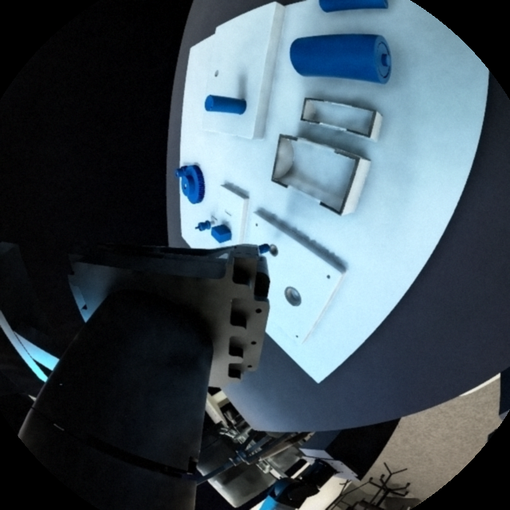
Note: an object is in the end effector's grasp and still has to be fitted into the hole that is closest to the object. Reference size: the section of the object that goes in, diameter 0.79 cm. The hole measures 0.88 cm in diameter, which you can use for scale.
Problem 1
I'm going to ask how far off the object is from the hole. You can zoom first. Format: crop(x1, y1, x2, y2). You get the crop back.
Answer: crop(210, 180, 310, 280)
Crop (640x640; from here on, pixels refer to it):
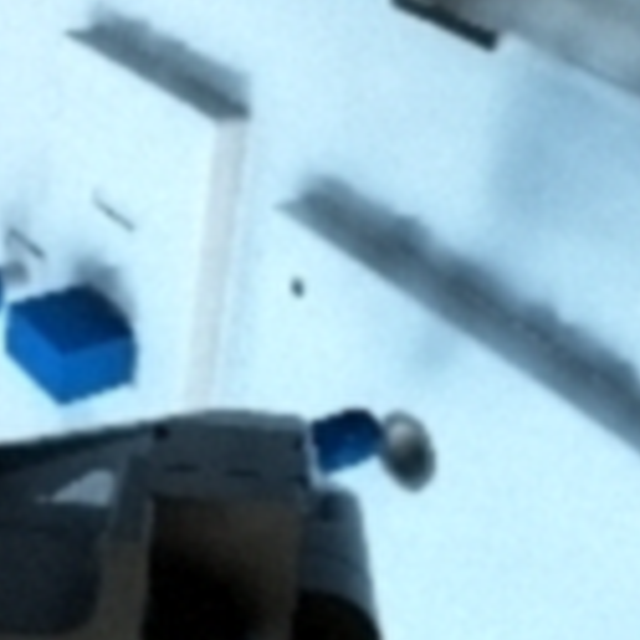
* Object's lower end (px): [361, 433]
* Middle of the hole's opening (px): [405, 451]
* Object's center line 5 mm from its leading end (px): [339, 441]
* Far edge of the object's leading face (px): [342, 441]
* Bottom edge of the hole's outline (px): [415, 479]
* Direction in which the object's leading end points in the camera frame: [0.67, -0.25, 0.69]
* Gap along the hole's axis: 11 mm
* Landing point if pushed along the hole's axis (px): [415, 413]
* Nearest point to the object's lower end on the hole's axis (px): [352, 472]

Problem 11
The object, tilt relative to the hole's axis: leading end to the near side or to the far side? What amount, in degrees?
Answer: Hard to tell from this view: probably between 12 deg to the near side and 18 deg to the far side. I'd look again from closer, or from another side.

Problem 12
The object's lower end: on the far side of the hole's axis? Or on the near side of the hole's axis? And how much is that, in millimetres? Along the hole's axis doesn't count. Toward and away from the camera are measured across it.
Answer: 5 mm to the near side
